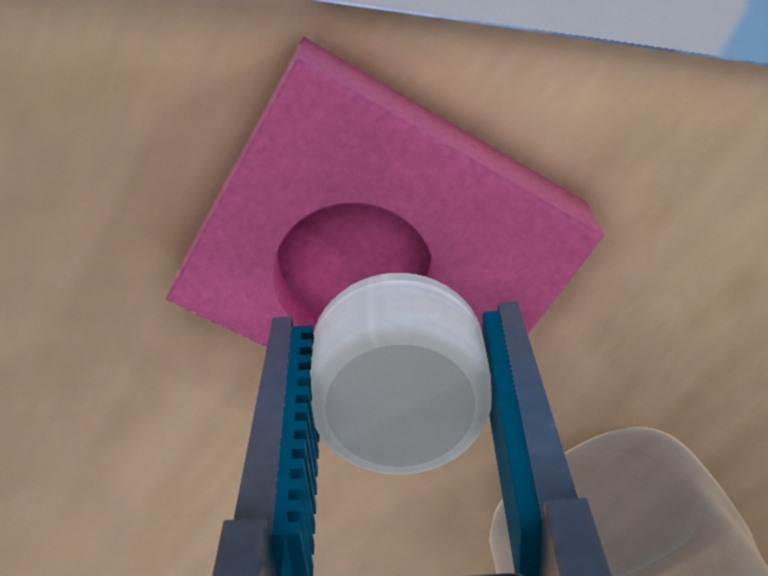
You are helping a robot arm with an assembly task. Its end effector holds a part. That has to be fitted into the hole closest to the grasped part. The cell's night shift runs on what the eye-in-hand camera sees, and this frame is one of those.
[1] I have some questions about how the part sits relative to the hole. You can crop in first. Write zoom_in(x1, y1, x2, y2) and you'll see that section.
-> zoom_in(230, 120, 600, 490)
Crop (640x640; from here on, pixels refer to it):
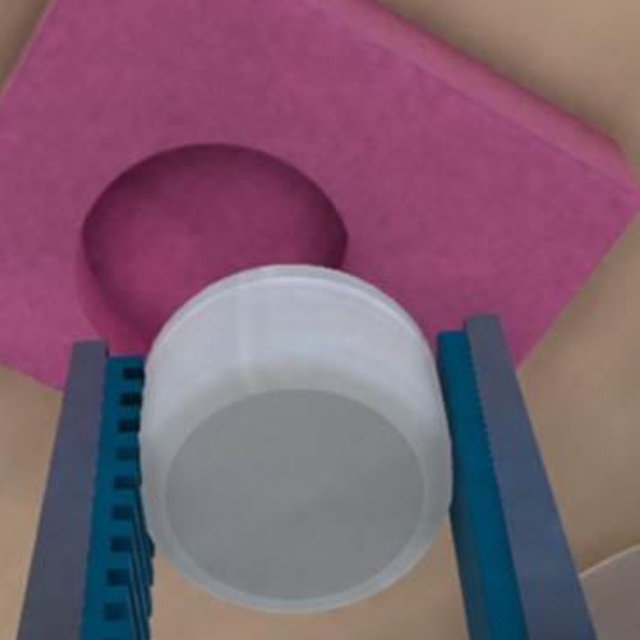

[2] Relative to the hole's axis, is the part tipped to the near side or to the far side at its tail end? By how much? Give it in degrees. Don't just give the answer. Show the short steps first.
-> Leading end at (289, 382)
20 mm back along its center line: (294, 487)
If it were straight, that would be at (294, 486)
The difference has a component of 1.7 px to the far side
At about 8.13 px/mm, that's 1.7 / 8.13 = 0.2 mm
Its tail end leans asin(0.2 / 20) = 1° that way, so its leading end points to the near side
So: 1° to the far side

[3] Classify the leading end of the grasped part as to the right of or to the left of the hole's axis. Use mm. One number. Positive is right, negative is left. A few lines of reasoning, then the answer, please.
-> Leading end at (289, 382), hole at (213, 272)
Gap along the axis ≈ 23.8 mm
Pushed straight in, it lands at (284, 284)
Its miss has a component of 70.4 px right
Scale that way ≈ 7.94 px/mm
Offset = 70.4 / 7.94 = 8.9 mm
So: 8.9

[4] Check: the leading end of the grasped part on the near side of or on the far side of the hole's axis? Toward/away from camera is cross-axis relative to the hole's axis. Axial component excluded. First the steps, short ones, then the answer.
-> Leading end at (289, 382), hole at (213, 272)
Gap along the axis ≈ 23.8 mm
Pushed straight in, it lands at (284, 284)
Its miss has a component of 12.4 px to the far side
Scale that way ≈ 7.04 px/mm
Offset = 12.4 / 7.04 = 1.8 mm
So: Far side

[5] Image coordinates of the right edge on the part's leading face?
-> (429, 382)

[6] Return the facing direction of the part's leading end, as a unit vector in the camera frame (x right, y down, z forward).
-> [-0.01, -0.48, 0.88]
